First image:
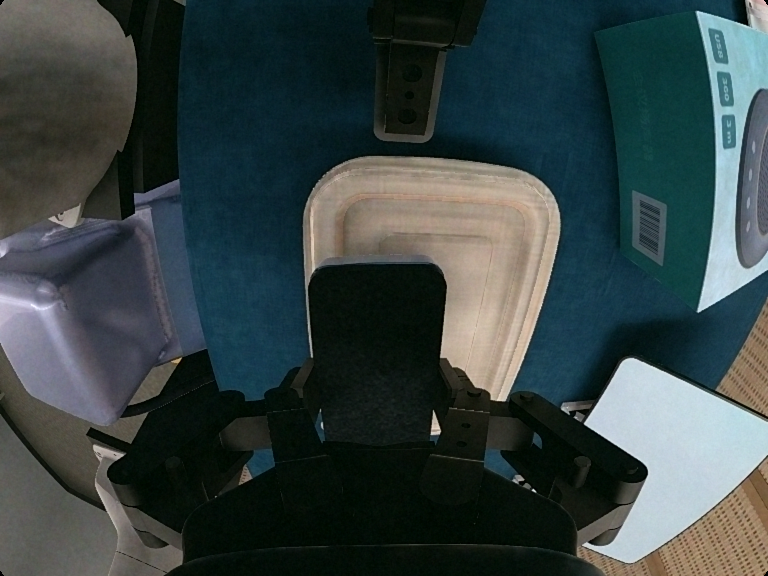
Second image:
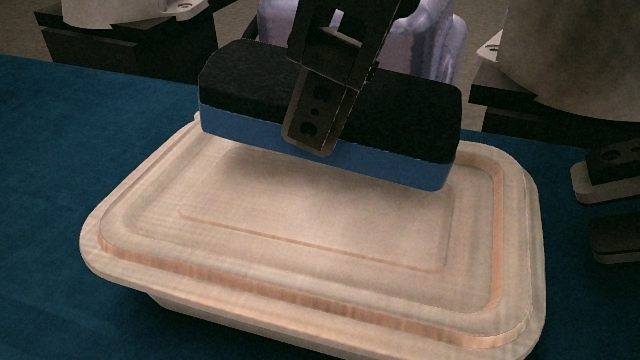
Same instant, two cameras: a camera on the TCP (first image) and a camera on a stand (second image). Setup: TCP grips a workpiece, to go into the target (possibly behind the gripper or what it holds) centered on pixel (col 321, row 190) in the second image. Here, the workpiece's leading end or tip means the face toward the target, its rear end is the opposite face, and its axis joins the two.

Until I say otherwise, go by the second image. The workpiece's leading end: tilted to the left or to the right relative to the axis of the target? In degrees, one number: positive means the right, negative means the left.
-7

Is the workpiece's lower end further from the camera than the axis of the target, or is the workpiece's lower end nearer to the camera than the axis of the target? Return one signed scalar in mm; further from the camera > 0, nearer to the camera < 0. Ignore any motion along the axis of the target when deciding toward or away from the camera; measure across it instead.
27.5

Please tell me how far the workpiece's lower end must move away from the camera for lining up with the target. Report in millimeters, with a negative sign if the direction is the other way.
-27.5

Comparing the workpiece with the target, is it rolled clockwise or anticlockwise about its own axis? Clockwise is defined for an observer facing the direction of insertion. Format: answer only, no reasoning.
anticlockwise

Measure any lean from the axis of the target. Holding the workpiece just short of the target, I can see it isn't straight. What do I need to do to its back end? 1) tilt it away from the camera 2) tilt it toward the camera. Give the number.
1

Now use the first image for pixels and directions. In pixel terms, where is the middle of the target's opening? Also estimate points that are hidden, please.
[426, 337]

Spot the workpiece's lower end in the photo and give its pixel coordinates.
[376, 364]

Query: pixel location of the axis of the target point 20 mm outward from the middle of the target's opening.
[432, 362]

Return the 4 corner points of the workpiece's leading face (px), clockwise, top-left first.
[314, 254], [438, 254], [421, 439], [332, 440]

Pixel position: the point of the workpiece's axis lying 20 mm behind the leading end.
[376, 389]

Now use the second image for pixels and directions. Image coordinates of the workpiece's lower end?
[324, 129]

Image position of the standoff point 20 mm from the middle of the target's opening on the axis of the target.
[320, 152]

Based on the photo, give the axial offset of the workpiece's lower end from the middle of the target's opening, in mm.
14.3 mm

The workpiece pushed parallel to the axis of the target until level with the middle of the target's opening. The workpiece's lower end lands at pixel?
[324, 154]

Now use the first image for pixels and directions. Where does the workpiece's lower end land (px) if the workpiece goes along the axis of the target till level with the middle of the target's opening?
[376, 347]
